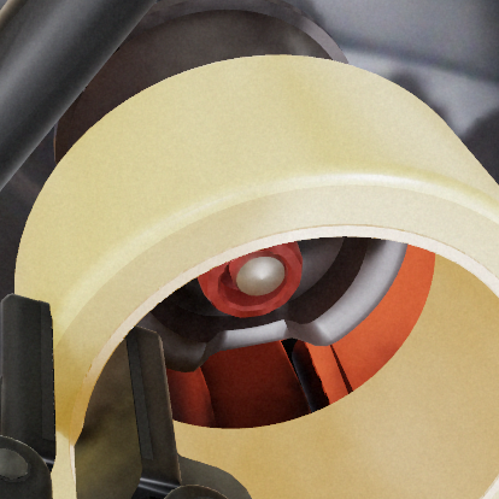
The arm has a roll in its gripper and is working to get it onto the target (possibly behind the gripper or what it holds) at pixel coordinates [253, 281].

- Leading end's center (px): [256, 285]
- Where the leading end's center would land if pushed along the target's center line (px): [242, 247]
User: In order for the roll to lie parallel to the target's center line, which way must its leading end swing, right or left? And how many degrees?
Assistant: 0°
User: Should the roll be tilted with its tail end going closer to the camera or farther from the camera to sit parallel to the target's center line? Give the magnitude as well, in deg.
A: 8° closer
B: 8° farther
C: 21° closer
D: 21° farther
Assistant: B
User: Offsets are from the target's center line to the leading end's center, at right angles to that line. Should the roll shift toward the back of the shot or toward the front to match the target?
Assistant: Toward the back
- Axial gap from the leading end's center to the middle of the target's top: 13.2 mm
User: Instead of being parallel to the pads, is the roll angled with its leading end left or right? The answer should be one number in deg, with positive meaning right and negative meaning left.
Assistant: 0
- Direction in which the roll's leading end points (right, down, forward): [-0.15, -0.59, 0.80]
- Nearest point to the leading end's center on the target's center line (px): [268, 319]
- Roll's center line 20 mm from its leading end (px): [275, 340]
